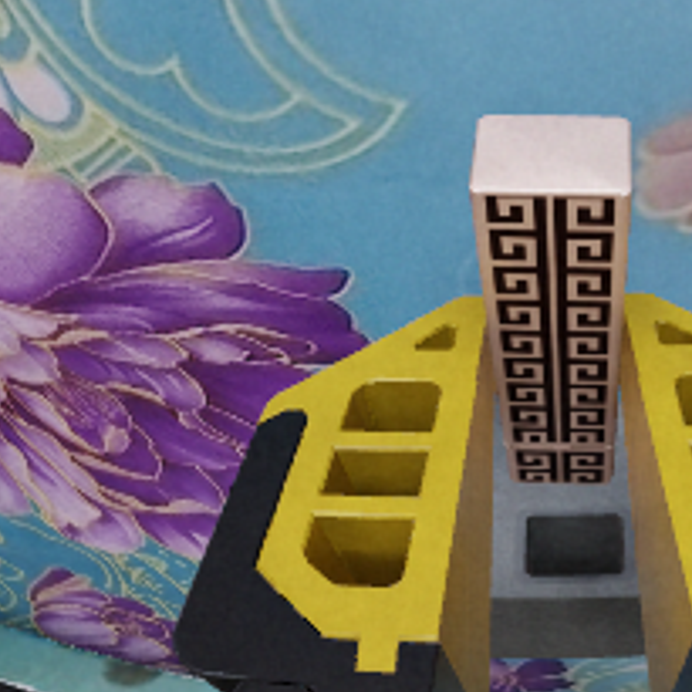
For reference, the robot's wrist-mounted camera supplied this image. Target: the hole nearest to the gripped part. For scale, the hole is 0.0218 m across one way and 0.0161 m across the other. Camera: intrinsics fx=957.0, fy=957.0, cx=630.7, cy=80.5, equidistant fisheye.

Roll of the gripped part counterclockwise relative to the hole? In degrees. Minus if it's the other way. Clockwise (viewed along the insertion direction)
-1

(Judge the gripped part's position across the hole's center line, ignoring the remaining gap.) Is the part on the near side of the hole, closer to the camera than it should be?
Yes

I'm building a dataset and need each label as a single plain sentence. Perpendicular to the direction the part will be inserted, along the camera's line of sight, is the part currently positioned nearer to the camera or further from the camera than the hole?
It is positioned nearer to the camera.

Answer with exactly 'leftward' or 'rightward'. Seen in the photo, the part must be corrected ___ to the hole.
rightward

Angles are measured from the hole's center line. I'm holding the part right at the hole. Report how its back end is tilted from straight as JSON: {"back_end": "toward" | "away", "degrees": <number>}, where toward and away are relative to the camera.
{"back_end": "toward", "degrees": 10}

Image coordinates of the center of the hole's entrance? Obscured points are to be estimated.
(574, 544)

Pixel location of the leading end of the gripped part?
(560, 456)

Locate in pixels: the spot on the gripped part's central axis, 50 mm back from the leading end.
(554, 300)

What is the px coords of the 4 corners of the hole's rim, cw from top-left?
(525, 515), (622, 513), (625, 574), (524, 576)

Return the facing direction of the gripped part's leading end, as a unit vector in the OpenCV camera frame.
[-0.04, 0.74, 0.67]

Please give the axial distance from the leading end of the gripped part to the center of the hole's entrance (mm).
45 mm

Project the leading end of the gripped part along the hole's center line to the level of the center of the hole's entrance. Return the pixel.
(567, 573)

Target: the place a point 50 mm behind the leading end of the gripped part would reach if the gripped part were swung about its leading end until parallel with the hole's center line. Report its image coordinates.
(550, 255)

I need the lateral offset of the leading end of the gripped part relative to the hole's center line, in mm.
8 mm
